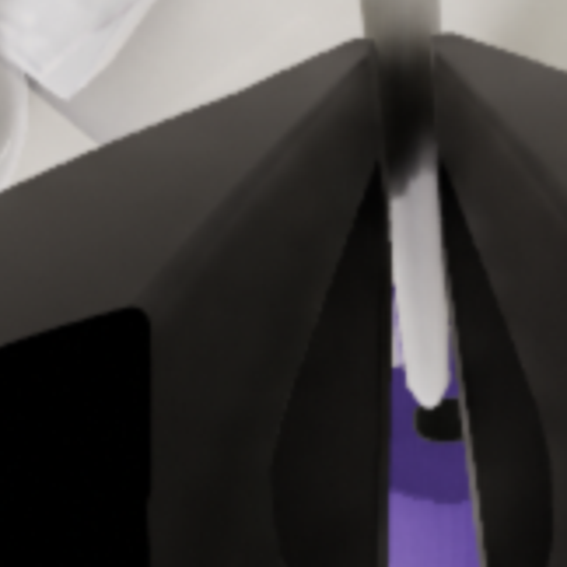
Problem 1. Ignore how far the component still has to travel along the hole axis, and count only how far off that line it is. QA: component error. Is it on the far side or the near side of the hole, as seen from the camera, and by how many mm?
Near side, 7 mm

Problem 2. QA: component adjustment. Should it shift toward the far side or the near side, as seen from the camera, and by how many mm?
Far side, 7 mm

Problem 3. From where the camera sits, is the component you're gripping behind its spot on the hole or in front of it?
In front

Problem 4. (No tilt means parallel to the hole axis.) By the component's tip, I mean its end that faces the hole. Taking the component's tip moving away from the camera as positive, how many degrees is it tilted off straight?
5°

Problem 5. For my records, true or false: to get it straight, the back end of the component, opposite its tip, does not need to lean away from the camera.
False

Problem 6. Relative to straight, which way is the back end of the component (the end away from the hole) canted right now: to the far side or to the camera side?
Camera side

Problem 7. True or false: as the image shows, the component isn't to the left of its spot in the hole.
False

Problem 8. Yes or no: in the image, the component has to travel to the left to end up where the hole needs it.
No
